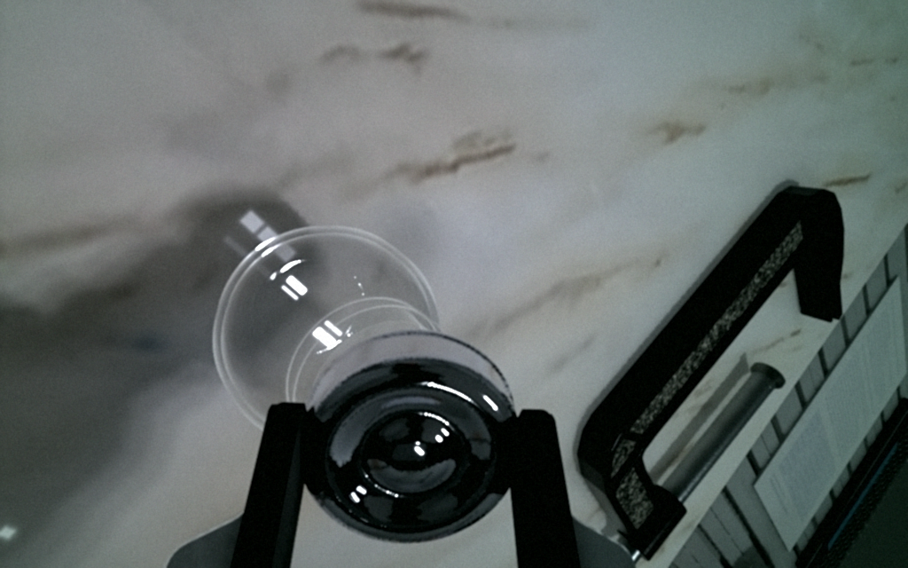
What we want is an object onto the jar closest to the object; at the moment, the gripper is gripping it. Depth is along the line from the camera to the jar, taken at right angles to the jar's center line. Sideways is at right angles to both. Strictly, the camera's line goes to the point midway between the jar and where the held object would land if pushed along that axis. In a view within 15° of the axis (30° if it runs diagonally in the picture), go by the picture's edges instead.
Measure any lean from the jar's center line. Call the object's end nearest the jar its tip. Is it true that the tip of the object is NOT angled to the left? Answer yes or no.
yes
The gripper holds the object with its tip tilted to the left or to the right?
The tip is tilted to the right.
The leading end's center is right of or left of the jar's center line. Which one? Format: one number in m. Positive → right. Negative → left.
0.000
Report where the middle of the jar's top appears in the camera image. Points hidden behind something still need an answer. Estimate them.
(387, 394)
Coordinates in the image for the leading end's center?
(411, 423)
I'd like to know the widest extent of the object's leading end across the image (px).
209
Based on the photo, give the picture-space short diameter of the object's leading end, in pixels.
177
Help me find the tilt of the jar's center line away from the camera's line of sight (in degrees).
37
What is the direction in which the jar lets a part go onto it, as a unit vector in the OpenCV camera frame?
[-0.52, -0.27, 0.81]
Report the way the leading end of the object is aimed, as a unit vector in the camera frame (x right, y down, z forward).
[-0.10, -0.33, 0.94]
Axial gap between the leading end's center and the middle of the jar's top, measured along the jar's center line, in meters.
0.016 m
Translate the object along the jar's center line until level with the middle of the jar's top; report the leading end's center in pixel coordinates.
(386, 394)
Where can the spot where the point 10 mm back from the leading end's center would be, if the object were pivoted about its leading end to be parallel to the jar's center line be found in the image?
(430, 444)
